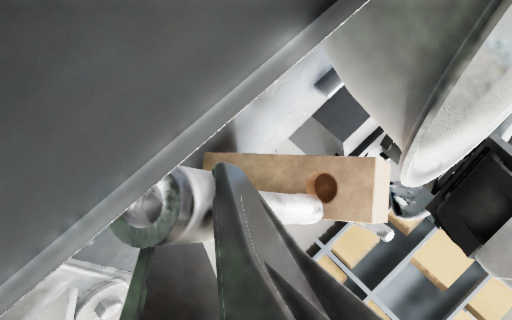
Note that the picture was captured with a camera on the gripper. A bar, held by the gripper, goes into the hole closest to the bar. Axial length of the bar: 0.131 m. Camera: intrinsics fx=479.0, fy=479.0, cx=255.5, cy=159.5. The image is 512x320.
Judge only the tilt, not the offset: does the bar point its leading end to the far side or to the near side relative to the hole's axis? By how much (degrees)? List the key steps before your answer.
Leading end at [309, 208]
50 mm back along its center line: [273, 206]
If it were straight, that would be at [262, 207]
The difference has a component of 11.0 px to the near side
At about 2.52 px/mm, that's 11.0 / 2.52 = 4.4 mm
Its tail end leans asin(4.4 / 50) = 5° that way, so its leading end points to the far side
So: Far side, 5°
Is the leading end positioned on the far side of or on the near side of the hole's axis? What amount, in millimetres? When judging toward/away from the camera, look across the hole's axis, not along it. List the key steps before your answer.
Leading end at [309, 208], hole at [320, 186]
Gap along the axis ≈ 2.9 mm
Pushed straight in, it lands at [311, 208]
Its miss has a component of 7.5 px to the far side
Scale that way ≈ 2.07 px/mm
Offset = 7.5 / 2.07 = 3.6 mm
So: Far side, 3.6 mm
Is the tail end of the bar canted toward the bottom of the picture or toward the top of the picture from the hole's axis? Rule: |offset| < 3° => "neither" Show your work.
Leading end at [309, 208]
50 mm back along its center line: [273, 206]
If it were straight, that would be at [262, 207]
The difference has a component of 1.5 px toward the top of the picture
At about 2.79 px/mm, that's 1.5 / 2.79 = 0.5 mm
Its tail end leans asin(0.5 / 50) = 1° that way, so its leading end points toward the bottom of the picture
So: neither
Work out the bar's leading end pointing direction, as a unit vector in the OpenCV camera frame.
[0.36, 0.10, 0.93]
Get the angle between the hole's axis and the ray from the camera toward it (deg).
19°
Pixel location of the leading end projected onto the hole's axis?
[318, 186]
